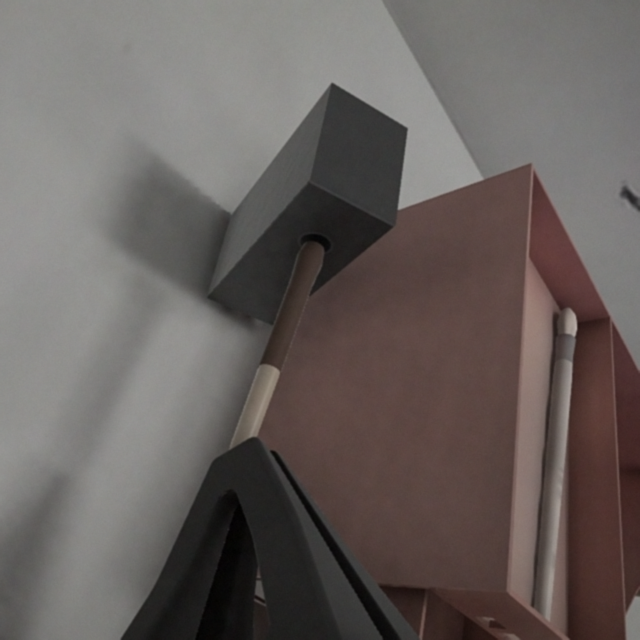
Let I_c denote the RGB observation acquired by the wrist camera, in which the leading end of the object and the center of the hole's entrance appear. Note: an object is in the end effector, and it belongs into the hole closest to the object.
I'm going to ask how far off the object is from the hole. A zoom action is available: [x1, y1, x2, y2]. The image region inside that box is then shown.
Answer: [230, 180, 380, 330]
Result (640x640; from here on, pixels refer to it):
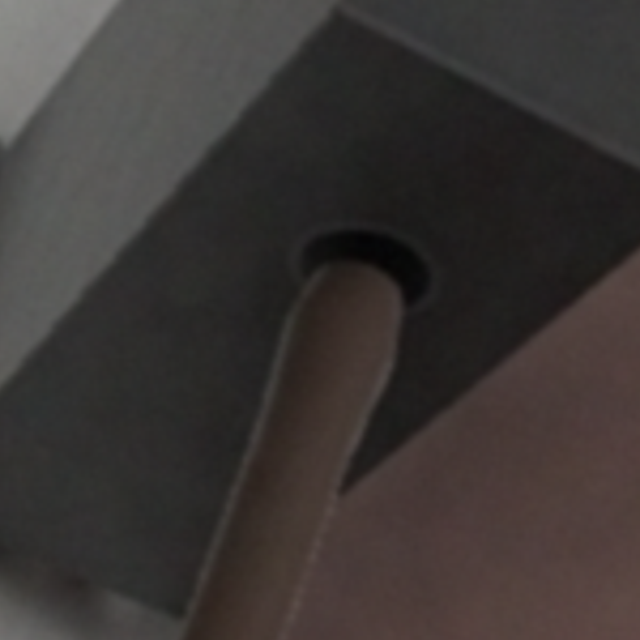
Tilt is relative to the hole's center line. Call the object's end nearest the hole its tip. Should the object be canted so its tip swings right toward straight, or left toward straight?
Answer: Left
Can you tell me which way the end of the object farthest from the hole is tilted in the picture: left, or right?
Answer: Left
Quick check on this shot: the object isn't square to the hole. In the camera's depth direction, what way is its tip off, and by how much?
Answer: Away from the camera, 2°
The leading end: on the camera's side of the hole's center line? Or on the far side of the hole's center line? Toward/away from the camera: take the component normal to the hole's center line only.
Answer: Camera's side
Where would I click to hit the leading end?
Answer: (358,291)
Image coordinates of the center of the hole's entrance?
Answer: (364,271)
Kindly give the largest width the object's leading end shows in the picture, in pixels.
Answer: 98 px
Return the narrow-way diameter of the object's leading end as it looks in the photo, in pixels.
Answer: 60 px
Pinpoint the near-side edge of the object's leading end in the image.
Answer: (364,261)
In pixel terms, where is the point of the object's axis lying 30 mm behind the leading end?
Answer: (238,618)
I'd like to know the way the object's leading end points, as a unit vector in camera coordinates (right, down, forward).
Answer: [0.27, -0.80, 0.53]
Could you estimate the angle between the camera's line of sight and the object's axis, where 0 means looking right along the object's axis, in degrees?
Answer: 52°
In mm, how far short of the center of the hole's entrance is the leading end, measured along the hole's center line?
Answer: 4 mm
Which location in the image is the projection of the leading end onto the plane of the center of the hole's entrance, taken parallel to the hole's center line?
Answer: (367,245)
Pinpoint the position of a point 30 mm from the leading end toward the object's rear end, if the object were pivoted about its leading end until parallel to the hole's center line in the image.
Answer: (286,639)
